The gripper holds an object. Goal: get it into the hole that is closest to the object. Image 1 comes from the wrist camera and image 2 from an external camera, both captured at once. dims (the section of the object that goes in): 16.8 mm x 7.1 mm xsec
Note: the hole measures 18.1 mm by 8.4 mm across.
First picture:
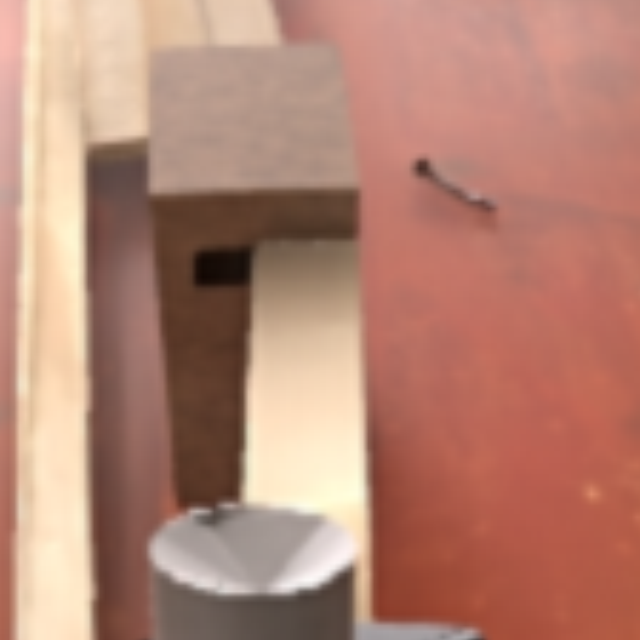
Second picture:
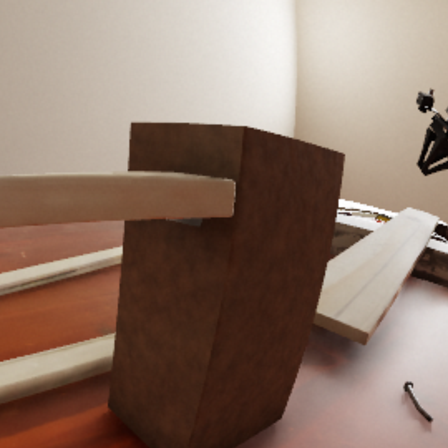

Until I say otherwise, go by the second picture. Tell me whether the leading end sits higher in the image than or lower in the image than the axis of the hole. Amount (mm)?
Higher, 1.5 mm
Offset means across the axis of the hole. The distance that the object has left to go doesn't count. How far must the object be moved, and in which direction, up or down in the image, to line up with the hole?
1.5 mm down
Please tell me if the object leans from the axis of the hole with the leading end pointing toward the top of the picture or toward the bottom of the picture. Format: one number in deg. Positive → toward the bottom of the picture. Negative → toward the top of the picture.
+1
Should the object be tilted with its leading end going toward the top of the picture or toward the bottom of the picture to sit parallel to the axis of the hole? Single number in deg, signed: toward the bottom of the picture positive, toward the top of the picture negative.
-1
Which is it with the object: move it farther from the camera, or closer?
Move it farther from the camera, 9.3 mm.
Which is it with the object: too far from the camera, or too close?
Too close to the camera, 9.3 mm.
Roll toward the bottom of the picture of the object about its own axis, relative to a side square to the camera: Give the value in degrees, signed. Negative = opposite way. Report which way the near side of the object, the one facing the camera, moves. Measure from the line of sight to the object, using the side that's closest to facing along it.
+6
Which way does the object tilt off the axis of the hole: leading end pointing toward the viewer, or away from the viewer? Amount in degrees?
Toward, 3°
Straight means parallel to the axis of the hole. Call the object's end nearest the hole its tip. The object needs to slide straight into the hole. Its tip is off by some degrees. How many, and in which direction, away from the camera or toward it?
3 degrees, toward the camera.
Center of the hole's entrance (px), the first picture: (251, 266)
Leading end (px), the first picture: (307, 252)
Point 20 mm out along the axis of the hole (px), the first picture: (256, 350)
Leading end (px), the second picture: (203, 193)
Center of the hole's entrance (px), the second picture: (170, 200)
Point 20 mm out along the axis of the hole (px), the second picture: (84, 203)
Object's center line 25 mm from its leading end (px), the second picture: (80, 192)
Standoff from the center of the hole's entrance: 0.3 mm
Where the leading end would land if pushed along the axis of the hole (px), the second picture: (204, 193)
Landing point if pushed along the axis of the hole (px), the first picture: (307, 251)
